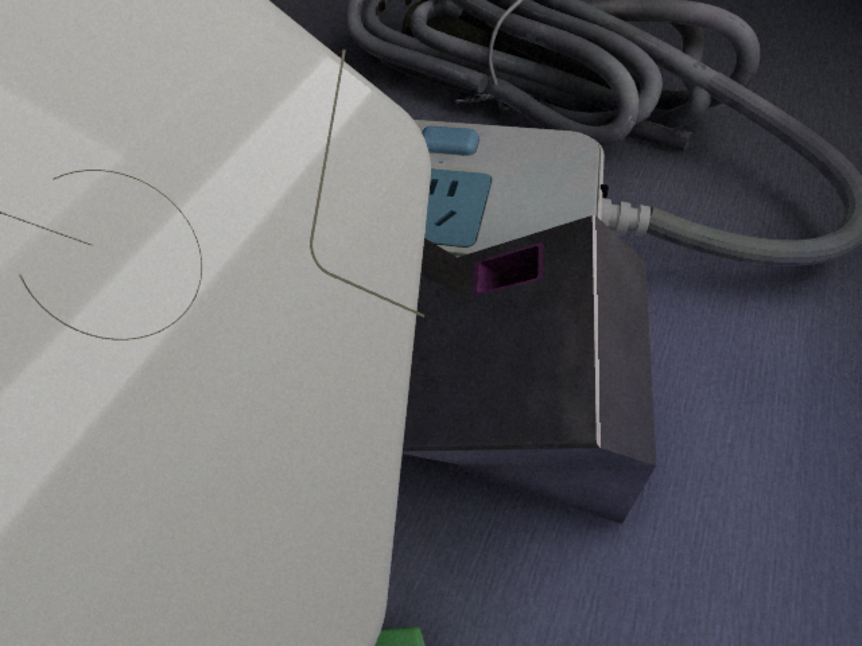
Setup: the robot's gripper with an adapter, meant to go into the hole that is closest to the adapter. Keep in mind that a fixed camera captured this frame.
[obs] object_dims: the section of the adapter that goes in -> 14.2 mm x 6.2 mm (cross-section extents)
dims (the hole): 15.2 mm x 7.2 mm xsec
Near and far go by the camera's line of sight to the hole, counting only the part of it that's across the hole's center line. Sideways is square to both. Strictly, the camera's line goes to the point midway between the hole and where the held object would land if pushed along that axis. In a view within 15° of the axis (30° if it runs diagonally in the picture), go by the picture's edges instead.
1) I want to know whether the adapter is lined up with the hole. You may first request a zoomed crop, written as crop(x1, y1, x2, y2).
crop(140, 20, 620, 500)
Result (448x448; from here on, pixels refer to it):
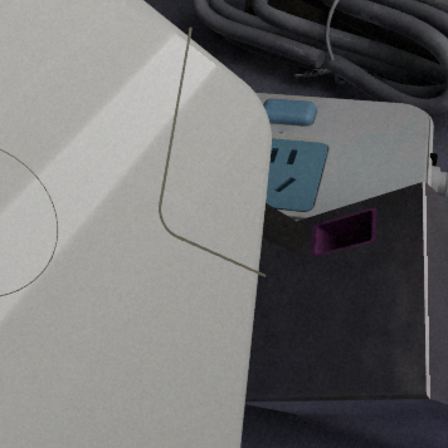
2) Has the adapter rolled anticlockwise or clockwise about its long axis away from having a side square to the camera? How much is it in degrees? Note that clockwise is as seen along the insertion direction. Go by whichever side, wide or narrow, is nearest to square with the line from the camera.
Anticlockwise, 30°
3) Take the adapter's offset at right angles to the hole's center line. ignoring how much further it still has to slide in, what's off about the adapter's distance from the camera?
it's too close
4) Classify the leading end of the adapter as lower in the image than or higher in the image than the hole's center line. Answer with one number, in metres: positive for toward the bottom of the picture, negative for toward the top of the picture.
0.0096
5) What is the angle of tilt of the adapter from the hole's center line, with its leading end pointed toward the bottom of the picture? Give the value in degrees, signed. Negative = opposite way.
0
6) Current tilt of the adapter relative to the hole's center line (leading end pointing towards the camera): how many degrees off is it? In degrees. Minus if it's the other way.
-1
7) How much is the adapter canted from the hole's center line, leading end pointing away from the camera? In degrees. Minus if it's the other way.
1
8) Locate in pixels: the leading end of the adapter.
[278, 249]
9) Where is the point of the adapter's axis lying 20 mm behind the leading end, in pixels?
[199, 209]
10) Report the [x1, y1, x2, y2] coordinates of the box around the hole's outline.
[314, 210, 372, 254]
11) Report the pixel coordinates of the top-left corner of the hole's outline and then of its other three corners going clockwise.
[316, 226], [372, 210], [371, 240], [314, 254]
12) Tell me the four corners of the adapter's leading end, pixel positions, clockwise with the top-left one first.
[253, 242], [309, 227], [307, 258], [249, 270]
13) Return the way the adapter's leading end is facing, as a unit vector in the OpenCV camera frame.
[0.66, 0.29, 0.70]
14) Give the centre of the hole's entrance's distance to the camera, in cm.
11.6 cm
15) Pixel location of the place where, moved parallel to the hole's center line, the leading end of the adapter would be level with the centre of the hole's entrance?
[339, 281]
